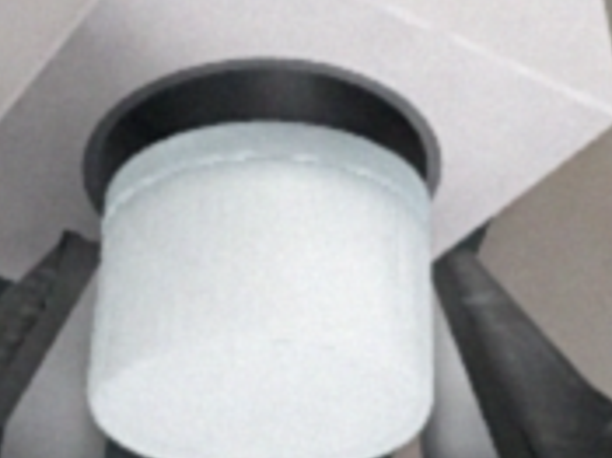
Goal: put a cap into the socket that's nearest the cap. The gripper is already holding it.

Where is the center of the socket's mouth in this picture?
(261, 176)

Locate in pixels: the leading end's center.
(267, 212)

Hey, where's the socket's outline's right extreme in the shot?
(429, 177)

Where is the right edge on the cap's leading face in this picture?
(432, 216)

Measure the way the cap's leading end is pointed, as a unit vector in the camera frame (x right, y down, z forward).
[0.01, -0.79, 0.61]

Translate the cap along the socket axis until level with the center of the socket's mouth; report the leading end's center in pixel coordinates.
(267, 187)

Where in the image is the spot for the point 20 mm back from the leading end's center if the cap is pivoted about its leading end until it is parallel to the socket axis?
(266, 399)

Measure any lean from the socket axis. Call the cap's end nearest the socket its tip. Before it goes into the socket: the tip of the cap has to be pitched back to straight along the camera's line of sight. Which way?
Away from the lens

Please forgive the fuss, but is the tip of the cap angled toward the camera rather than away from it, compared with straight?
Yes

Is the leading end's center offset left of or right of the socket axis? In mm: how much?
right, 1 mm
